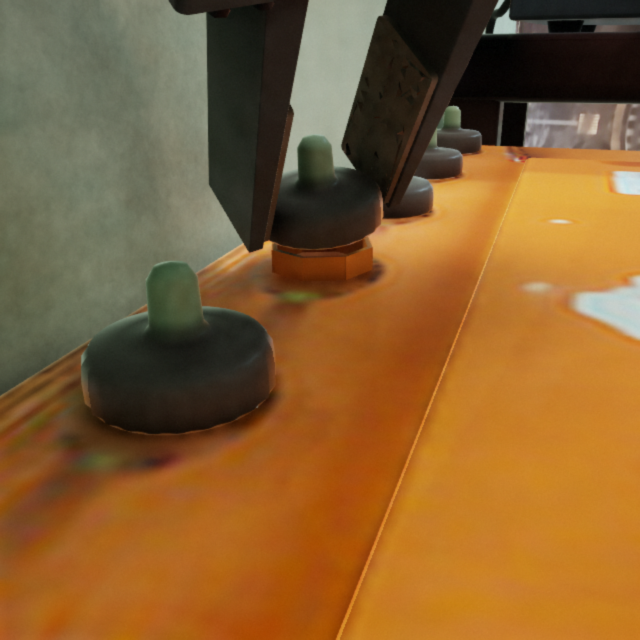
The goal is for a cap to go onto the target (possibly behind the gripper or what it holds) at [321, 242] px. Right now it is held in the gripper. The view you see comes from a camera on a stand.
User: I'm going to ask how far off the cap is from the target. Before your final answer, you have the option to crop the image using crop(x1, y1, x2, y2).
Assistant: crop(200, 110, 390, 300)
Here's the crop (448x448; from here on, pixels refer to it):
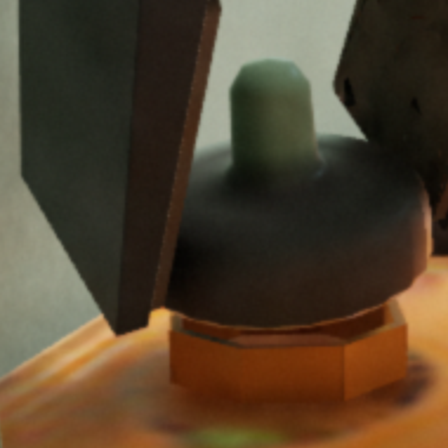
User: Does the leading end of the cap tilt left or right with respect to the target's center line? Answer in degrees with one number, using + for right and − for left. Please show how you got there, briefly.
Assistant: Leading end at (282, 263)
20 mm back along its center line: (270, 103)
If it were straight, that would be at (280, 94)
The difference has a component of 9.4 px left
At about 8.72 px/mm, that's 9.4 / 8.72 = 1.1 mm
Its top leans asin(1.1 / 20) = 3° that way, so its leading end points right
Answer: 3
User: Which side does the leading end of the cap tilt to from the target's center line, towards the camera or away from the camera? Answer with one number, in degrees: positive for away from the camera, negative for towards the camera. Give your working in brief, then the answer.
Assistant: If it were straight, the cap would be seen about 76° from end-on
It's seen about 65° from end-on
Its top leans 76 - 65 = 11° towards the camera, so its leading end points away from the camera
Answer: 11
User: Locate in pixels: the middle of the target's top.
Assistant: (285, 312)
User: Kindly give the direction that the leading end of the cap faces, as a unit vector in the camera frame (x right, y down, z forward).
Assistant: [0.07, 0.83, 0.55]
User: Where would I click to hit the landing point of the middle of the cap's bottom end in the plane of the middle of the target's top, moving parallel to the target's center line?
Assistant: (283, 312)
